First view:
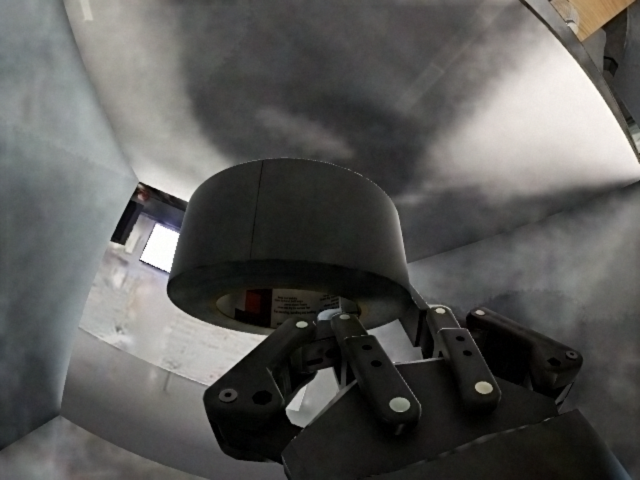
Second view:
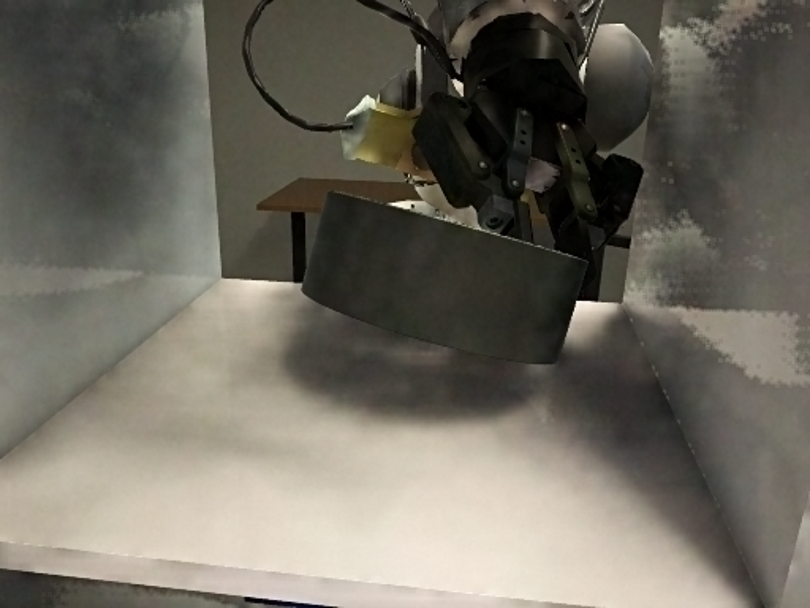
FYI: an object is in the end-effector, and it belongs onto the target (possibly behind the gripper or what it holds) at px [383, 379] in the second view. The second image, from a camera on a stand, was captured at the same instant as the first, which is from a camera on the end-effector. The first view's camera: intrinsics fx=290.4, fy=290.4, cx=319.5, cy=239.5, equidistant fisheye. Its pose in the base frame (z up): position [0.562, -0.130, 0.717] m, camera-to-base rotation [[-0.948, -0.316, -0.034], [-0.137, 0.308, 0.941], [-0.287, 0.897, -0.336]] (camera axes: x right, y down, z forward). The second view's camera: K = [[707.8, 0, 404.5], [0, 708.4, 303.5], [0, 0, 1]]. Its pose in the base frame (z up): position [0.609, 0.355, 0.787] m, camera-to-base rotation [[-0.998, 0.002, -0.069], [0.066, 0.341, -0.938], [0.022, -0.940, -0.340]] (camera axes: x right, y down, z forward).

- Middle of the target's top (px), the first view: (279, 164)
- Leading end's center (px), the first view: (291, 235)
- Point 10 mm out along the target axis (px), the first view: (273, 177)
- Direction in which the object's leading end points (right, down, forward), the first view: [0.00, -0.86, 0.51]
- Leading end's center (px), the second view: (429, 322)
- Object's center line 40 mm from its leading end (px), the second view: (451, 243)
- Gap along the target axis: 36.7 mm
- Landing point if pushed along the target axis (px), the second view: (426, 390)
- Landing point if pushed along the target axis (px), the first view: (309, 185)

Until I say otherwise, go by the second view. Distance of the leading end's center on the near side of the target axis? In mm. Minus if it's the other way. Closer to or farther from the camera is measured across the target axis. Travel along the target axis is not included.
11.5

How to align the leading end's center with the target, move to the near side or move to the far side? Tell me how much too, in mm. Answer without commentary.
Far side, 11.5 mm

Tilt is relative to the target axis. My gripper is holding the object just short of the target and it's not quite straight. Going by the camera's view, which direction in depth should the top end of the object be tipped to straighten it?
Toward the camera

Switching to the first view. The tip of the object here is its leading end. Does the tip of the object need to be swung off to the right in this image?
Yes.

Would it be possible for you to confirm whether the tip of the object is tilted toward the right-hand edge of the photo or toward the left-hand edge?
It is tilted toward the left-hand edge.
